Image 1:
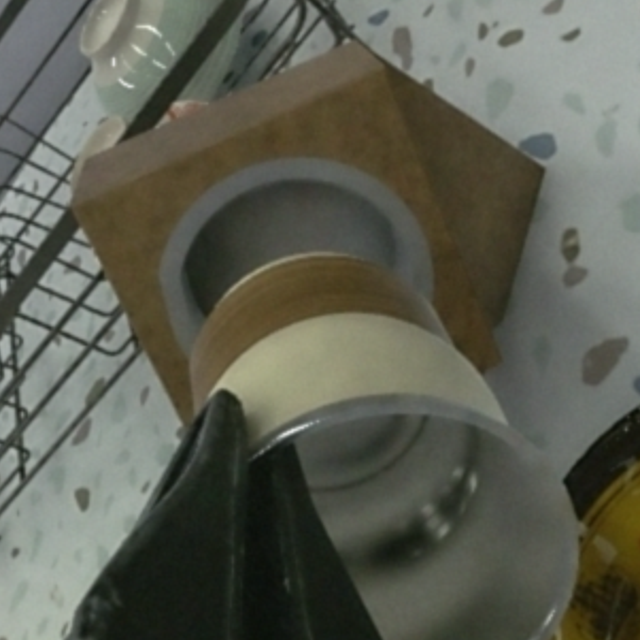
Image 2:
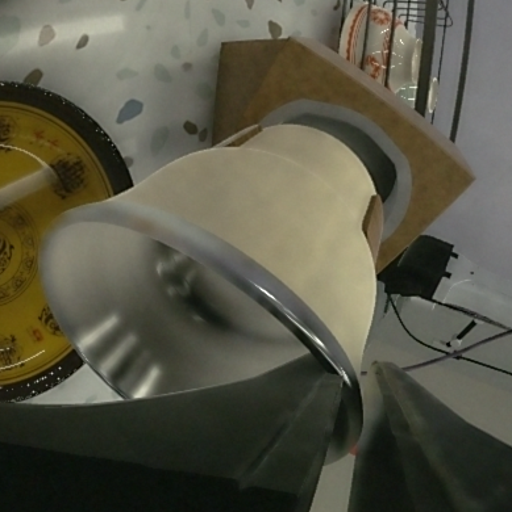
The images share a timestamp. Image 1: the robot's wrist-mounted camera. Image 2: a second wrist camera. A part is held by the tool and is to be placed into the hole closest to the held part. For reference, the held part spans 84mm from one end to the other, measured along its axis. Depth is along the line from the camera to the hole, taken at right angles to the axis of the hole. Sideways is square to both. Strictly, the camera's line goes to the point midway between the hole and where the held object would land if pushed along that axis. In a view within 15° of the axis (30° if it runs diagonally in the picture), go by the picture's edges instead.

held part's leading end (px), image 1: (314, 359)
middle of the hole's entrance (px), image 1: (296, 291)
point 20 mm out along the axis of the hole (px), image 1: (304, 320)
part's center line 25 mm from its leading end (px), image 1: (330, 410)
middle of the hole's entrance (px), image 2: (322, 185)
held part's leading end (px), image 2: (295, 205)
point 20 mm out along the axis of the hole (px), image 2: (313, 204)
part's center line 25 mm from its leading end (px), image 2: (271, 237)
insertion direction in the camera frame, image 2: [0.24, -0.53, 0.82]
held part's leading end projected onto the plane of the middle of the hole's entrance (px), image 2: (312, 175)
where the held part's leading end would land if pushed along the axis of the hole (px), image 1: (301, 311)
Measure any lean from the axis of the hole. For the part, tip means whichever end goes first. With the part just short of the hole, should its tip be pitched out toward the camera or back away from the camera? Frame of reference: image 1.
Back away from the camera
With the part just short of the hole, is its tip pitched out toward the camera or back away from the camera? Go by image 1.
Out toward the camera
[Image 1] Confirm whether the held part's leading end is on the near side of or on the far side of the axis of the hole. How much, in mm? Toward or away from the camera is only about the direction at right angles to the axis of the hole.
6.7 mm to the far side
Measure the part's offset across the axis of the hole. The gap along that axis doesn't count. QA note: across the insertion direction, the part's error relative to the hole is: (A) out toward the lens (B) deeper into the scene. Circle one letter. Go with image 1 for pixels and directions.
B
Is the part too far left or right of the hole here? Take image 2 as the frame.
left
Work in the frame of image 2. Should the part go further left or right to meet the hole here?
right
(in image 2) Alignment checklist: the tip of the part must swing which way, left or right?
left
